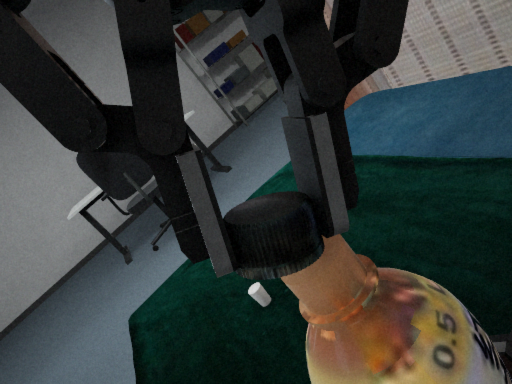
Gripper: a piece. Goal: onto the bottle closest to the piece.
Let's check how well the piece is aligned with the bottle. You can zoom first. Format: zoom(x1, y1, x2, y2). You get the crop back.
zoom(210, 180, 380, 350)
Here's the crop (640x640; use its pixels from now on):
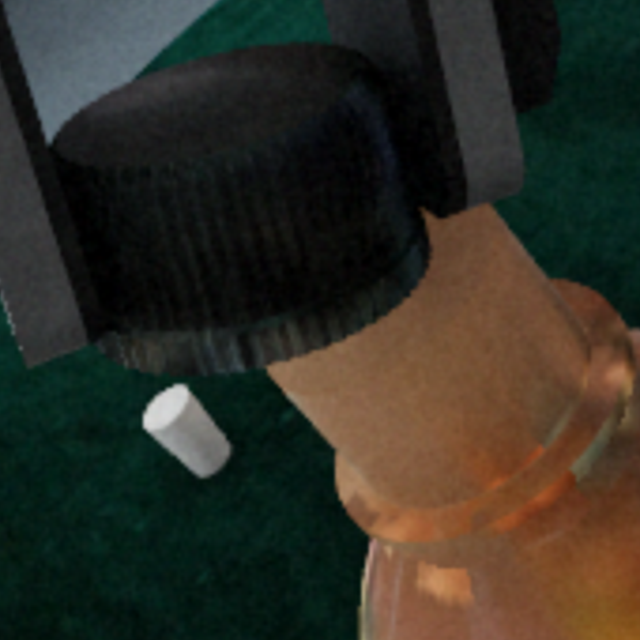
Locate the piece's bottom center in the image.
(258, 283)
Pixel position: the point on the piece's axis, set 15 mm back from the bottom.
(214, 122)
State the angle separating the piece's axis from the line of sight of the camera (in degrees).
65.5°
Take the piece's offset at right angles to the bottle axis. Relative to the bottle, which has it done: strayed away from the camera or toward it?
toward
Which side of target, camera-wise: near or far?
Near.
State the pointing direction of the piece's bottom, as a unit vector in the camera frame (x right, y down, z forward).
[0.26, 0.93, 0.26]
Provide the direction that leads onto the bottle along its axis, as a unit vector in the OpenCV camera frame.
[0.61, 0.73, 0.31]
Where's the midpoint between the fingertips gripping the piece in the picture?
(229, 173)
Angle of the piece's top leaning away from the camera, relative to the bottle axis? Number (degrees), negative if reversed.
1.1
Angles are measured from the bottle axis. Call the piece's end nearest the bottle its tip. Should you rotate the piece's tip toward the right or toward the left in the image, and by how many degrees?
Toward the right, 23.4°
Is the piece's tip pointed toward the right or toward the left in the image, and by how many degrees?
Toward the left, 23.4°
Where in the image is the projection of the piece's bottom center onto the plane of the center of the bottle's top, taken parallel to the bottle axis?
(317, 351)
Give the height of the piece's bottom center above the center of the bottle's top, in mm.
9 mm
